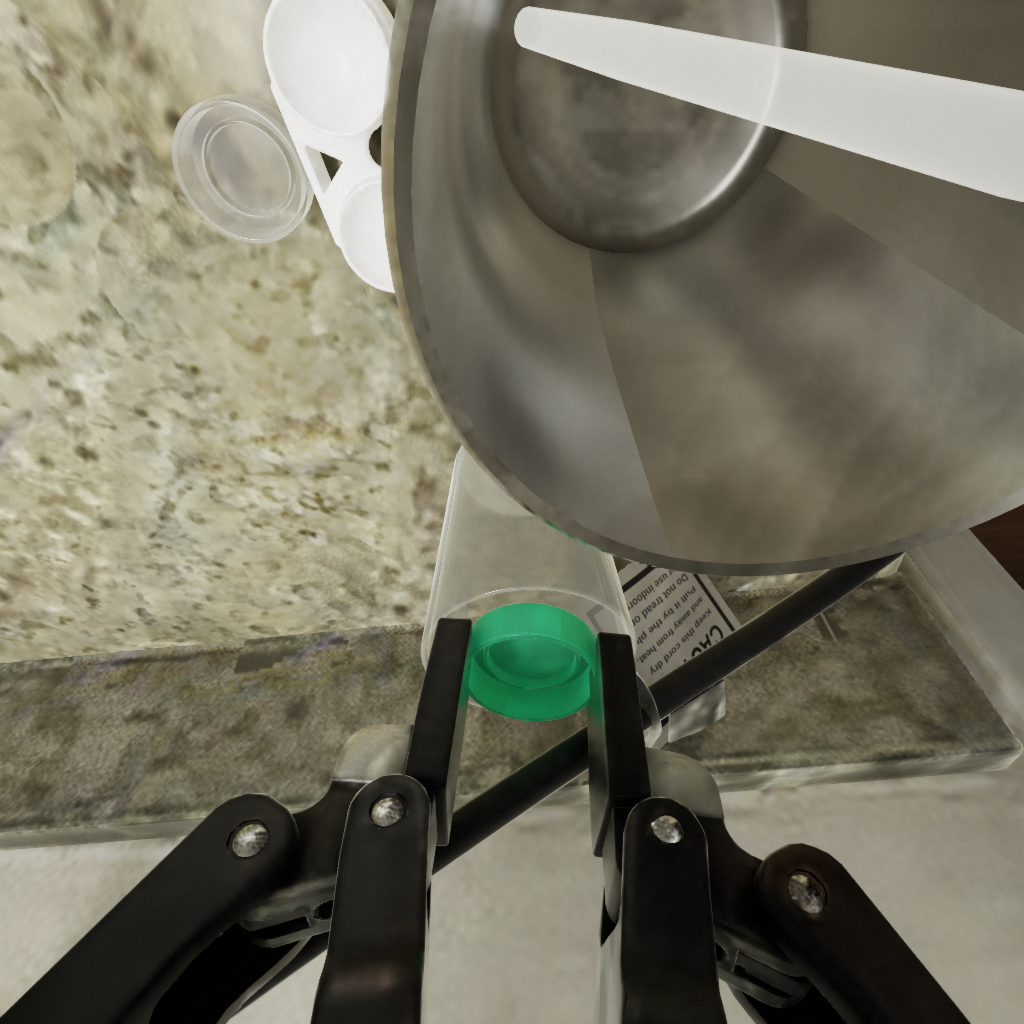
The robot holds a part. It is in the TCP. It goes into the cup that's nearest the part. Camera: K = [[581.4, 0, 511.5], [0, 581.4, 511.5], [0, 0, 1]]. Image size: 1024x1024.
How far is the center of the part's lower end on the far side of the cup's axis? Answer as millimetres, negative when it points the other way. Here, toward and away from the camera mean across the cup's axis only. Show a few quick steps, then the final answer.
Leading end at (531, 646), cup at (528, 657)
Gap along the axis ≈ 4.6 mm
Pushed straight in, it lands at (530, 630)
Its miss has a component of 26.8 px toward the camera
Scale that way ≈ 2.48 px/mm
Offset = 26.8 / 2.48 = 10.8 mm
Answer: -10.8
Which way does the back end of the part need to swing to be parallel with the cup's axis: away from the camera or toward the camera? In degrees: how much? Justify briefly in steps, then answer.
If it were straight, the part would be seen about 55° from end-on
It's seen about 50° from end-on
Its back end leans 55 - 50 = 5° toward the camera, so its leading end points away from the camera
Answer: Away, 5 degrees
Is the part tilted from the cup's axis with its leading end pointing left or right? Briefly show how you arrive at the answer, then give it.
Leading end at (531, 646)
10 mm back along its center line: (529, 683)
If it were straight, that would be at (534, 686)
The difference has a component of 4.3 px left
At about 4.67 px/mm, that's 4.3 / 4.67 = 0.9 mm
Its back end leans asin(0.9 / 10) = 5° that way, so its leading end points right
Answer: Right
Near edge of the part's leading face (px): (529, 600)
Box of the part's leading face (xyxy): [466, 600, 598, 687]
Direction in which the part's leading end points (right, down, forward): [0.07, -0.60, 0.79]
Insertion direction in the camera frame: [-0.02, -0.67, 0.75]
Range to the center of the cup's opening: 14.7 cm
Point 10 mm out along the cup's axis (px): (530, 693)
